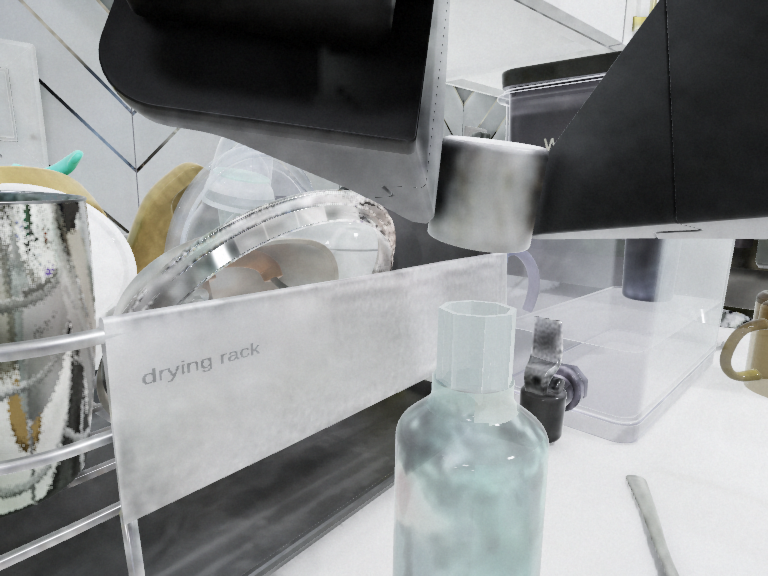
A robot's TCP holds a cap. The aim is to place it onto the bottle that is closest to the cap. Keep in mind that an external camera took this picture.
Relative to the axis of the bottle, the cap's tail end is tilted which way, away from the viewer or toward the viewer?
Toward
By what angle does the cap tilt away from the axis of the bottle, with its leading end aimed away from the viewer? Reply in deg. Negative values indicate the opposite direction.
9
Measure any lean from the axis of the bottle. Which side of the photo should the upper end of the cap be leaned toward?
The left.
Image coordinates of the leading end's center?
(477, 238)
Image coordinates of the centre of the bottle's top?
(477, 308)
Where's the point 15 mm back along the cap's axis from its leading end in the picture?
(490, 171)
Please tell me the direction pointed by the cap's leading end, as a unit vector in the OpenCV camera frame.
[-0.11, 0.93, 0.35]
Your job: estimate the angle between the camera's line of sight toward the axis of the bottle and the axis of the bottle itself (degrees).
78
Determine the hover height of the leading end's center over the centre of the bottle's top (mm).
16.1
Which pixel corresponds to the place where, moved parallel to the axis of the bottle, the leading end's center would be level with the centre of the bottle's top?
(474, 307)
